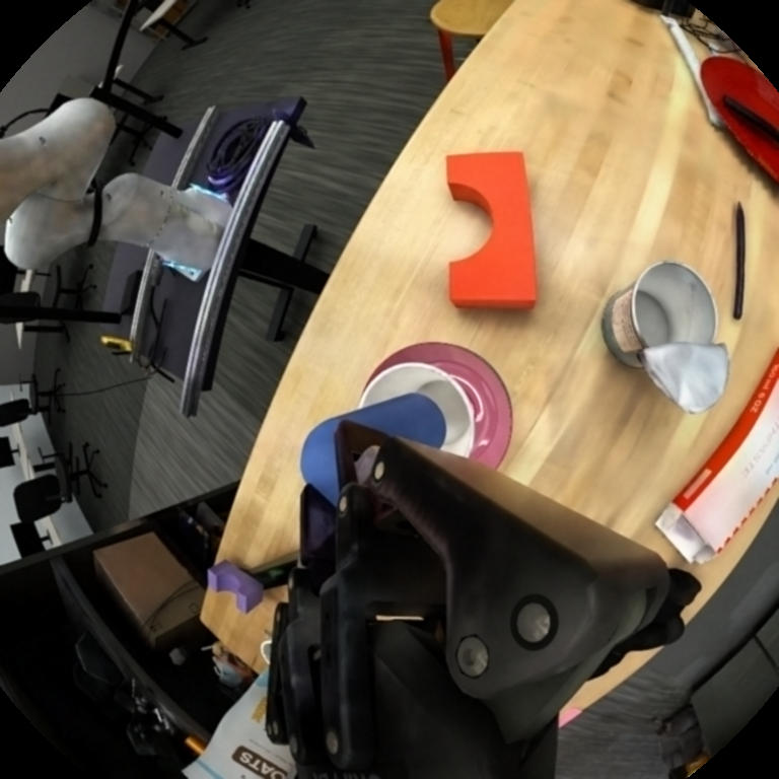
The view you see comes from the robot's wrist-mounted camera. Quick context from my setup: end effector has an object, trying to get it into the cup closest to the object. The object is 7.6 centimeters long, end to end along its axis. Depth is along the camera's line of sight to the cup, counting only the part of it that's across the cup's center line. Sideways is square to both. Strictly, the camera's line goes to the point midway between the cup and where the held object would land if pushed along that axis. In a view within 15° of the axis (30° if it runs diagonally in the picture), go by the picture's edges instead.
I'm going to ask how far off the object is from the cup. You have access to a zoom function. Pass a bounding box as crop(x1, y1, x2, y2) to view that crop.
crop(320, 330, 550, 560)
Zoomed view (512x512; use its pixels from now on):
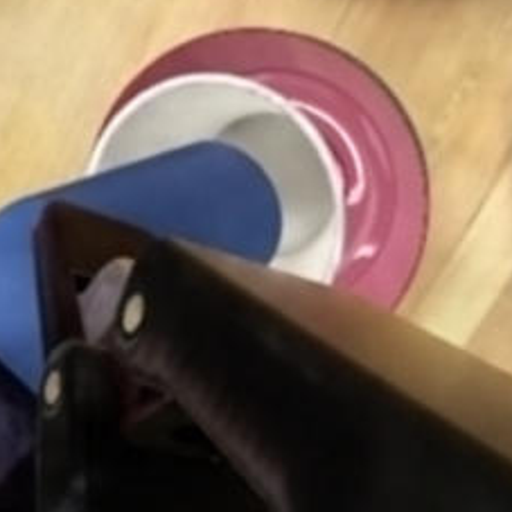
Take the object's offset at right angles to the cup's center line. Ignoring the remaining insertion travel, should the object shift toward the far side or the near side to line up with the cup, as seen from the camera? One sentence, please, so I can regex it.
It should shift toward the far side.
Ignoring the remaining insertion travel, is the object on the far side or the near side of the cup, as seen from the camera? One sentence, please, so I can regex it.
It is on the near side.
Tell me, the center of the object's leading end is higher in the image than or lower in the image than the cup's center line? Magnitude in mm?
0 mm
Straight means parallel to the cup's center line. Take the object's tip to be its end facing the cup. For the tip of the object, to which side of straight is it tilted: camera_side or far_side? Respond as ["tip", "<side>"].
["tip", "camera_side"]
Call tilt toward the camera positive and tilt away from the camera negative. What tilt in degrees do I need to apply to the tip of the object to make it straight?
-8°
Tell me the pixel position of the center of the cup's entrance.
(206, 220)
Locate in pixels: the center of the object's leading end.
(211, 215)
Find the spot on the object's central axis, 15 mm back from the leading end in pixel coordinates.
(187, 228)
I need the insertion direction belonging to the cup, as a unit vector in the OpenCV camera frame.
[0.34, -0.04, 0.94]
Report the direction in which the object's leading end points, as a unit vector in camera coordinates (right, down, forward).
[0.45, -0.11, 0.88]
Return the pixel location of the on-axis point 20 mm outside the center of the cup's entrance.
(184, 232)
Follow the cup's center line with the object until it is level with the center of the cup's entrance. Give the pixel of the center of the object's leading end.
(222, 209)
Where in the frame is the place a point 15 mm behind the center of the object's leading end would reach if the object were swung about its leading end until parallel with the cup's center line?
(194, 224)
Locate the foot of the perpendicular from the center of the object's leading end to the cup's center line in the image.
(194, 227)
